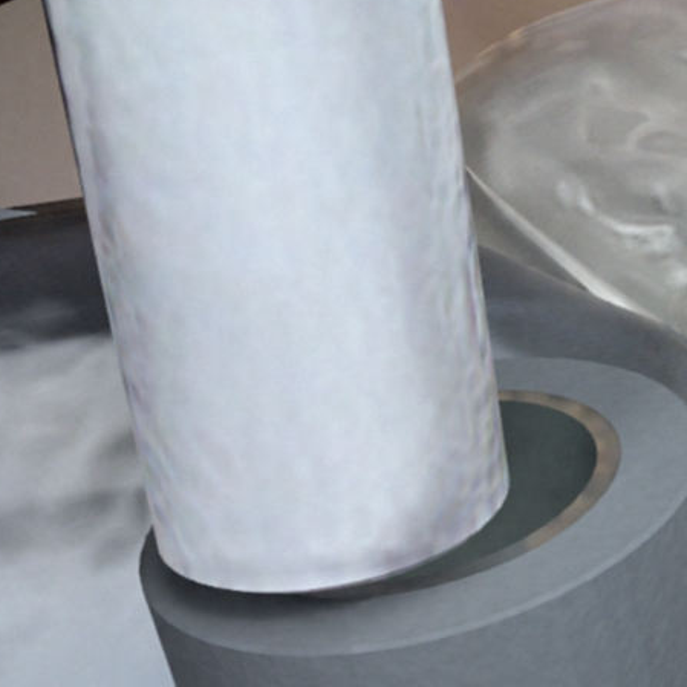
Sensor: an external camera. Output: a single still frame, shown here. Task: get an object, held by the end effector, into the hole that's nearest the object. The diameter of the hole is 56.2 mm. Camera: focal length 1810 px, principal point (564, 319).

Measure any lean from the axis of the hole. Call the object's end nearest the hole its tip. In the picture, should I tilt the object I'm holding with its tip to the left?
No

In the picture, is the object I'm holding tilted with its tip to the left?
Yes

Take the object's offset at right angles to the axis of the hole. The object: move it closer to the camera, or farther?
Farther

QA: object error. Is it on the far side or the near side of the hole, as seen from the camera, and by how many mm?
Near side, 8 mm

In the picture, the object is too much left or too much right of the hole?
Too much left

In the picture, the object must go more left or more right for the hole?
More right

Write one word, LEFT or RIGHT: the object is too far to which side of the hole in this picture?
LEFT

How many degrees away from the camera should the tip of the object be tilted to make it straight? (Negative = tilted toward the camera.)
2.8°

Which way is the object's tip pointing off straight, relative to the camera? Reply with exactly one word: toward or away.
toward

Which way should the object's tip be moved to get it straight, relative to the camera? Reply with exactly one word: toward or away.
away
